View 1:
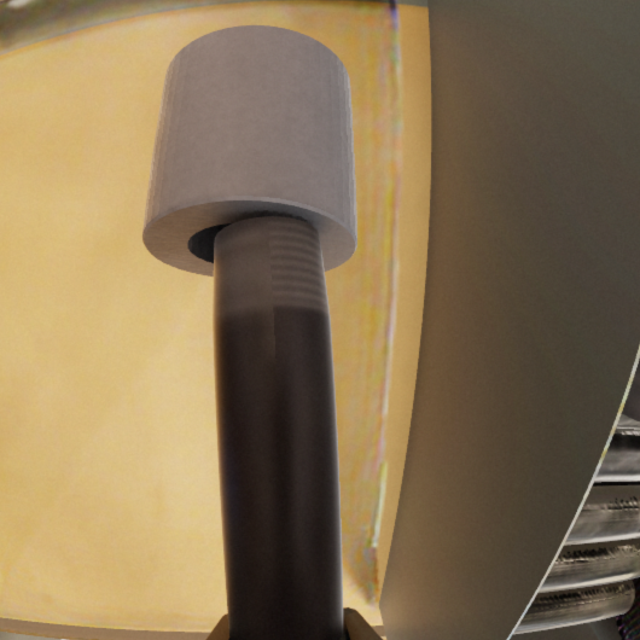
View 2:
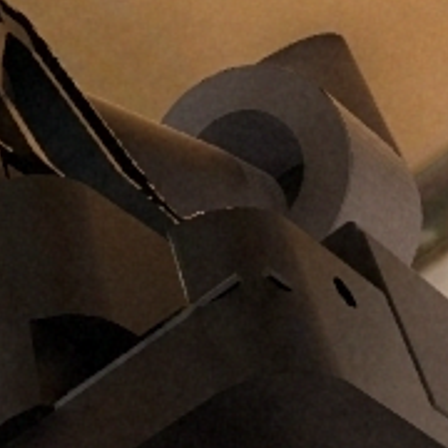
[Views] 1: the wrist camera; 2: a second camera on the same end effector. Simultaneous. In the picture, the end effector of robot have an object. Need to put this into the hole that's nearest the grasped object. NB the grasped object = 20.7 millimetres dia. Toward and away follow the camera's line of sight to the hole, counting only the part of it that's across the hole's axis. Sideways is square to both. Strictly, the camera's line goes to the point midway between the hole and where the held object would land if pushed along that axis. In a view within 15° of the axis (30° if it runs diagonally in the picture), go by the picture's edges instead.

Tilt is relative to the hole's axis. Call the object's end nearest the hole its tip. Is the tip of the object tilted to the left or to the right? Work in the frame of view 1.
The tip is tilted to the left.
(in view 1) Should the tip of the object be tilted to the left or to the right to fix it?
The tip should be tilted to the right.
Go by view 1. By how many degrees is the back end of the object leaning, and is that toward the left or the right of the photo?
4°, toward the right.
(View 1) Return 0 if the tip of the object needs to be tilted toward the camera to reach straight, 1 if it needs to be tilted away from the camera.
0
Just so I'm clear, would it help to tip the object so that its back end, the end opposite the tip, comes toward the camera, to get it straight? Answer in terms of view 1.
No
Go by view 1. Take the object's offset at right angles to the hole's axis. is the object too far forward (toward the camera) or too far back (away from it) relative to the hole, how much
too far forward, 8 mm
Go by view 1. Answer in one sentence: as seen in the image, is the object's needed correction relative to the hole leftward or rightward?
Its needed correction is leftward.
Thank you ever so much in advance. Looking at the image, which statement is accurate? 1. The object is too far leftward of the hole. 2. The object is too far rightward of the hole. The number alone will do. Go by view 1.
2
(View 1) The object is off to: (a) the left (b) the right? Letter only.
b
